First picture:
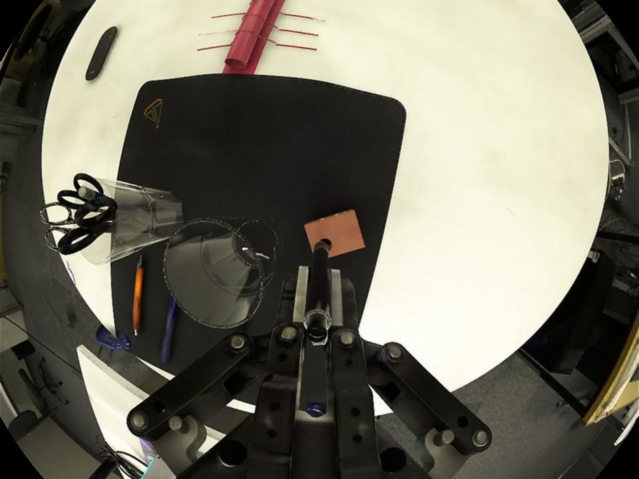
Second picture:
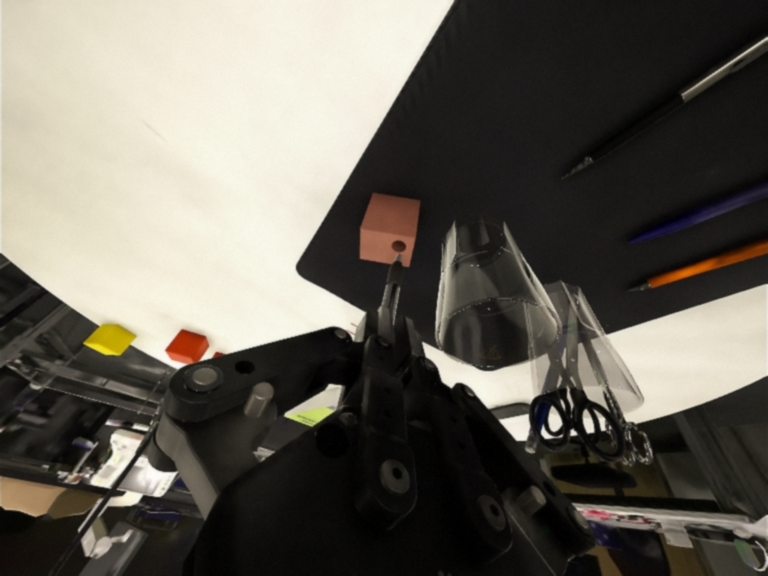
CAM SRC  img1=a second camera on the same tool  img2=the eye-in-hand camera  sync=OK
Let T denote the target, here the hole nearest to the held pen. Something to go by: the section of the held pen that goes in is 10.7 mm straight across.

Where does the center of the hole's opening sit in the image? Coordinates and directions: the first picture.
[324, 245]
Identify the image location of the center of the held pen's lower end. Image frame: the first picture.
[321, 242]
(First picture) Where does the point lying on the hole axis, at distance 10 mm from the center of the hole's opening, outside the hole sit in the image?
[324, 247]
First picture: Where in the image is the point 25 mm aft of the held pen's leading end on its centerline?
[320, 250]
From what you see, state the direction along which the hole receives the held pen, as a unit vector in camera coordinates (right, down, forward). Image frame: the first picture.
[0.06, -0.12, 0.99]
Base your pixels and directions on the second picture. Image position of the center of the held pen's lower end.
[399, 254]
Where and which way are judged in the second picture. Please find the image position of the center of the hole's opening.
[398, 246]
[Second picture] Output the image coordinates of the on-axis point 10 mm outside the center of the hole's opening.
[397, 254]
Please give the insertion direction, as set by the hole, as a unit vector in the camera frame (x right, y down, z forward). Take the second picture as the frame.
[0.16, -0.74, 0.65]
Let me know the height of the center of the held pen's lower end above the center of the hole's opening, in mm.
5.4
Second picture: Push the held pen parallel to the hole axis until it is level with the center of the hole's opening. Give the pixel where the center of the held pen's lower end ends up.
[400, 250]
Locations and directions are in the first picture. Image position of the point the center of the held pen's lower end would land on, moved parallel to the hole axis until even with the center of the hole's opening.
[321, 241]
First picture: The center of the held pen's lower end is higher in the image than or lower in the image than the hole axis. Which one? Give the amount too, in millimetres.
3.0 mm higher
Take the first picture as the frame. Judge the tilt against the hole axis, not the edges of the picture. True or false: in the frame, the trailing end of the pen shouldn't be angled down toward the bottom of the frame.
True
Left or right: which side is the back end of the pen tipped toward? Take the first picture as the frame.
Right
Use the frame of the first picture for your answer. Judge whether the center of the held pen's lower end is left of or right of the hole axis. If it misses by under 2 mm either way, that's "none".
Left
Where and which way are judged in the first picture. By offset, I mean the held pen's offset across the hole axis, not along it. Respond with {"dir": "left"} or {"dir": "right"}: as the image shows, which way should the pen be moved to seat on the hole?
{"dir": "right"}
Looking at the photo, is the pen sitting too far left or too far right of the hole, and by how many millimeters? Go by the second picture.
Too far right, 1.9 mm
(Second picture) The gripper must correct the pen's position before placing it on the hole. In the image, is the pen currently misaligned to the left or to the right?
To the right
